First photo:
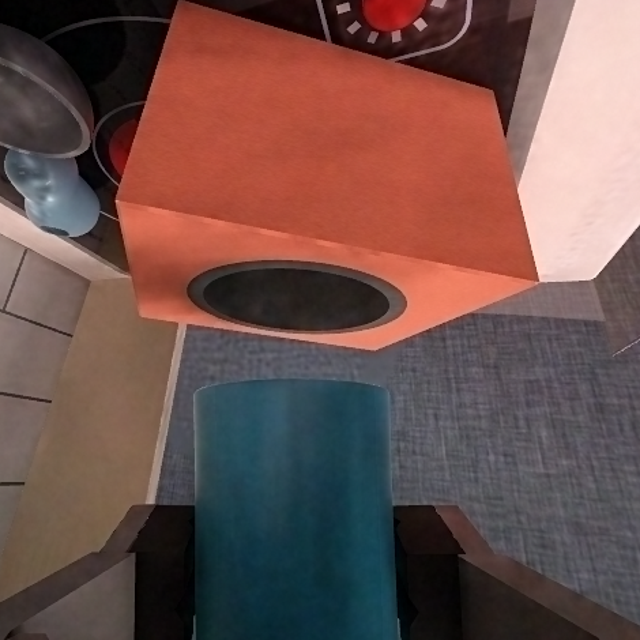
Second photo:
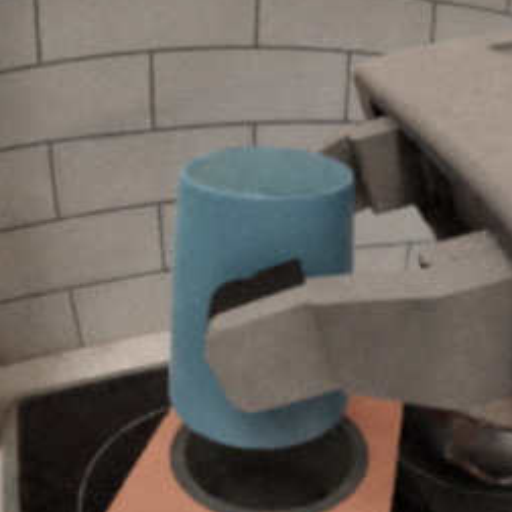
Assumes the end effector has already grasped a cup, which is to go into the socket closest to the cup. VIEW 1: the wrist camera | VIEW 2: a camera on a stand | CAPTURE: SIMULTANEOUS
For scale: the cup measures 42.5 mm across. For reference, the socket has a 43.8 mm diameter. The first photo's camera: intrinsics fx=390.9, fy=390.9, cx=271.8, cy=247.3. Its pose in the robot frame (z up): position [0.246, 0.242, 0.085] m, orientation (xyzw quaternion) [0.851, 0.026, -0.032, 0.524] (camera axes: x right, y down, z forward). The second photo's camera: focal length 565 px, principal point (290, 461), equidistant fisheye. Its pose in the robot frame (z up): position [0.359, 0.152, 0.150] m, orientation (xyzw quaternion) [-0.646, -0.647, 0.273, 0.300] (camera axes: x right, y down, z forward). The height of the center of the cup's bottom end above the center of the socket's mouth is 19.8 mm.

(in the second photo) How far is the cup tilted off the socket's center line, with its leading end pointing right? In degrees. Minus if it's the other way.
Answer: -1

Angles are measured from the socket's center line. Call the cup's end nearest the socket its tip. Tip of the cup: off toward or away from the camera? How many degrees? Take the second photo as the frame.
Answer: Away, 5°
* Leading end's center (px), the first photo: (290, 394)
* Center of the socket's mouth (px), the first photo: (294, 305)
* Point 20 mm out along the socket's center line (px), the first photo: (289, 393)
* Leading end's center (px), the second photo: (259, 385)
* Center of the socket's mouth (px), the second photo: (269, 448)
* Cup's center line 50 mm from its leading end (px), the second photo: (266, 178)
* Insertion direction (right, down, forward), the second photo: [-0.04, 0.74, 0.67]
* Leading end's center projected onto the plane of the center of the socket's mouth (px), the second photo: (259, 449)
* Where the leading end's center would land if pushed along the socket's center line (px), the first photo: (295, 309)
